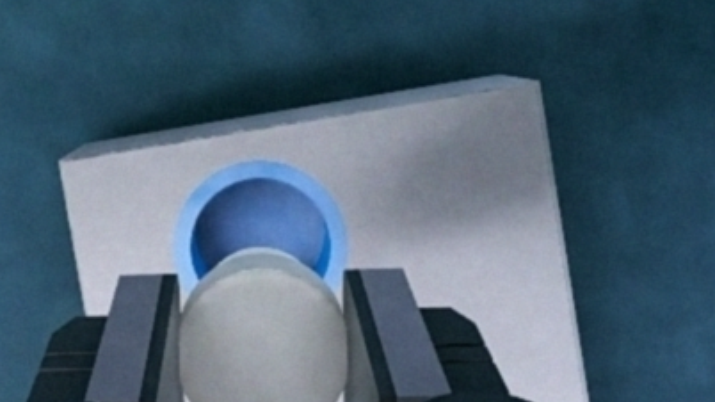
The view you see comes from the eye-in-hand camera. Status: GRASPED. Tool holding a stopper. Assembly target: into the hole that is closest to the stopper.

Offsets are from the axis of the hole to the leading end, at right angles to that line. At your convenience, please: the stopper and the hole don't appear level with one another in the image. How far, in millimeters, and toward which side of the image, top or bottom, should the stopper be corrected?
Toward the top, 3 mm

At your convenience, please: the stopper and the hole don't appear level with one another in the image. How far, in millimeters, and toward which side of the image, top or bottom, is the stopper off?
Toward the bottom, 3 mm

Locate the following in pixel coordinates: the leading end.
[260, 305]

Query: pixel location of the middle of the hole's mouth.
[260, 247]

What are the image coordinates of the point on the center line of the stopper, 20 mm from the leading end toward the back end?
[262, 337]

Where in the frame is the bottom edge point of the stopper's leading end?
[260, 364]

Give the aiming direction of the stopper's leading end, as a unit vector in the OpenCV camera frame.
[0.02, -0.06, 1.00]

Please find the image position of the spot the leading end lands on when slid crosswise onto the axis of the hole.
[261, 281]

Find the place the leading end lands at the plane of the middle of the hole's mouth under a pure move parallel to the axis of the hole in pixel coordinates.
[259, 268]
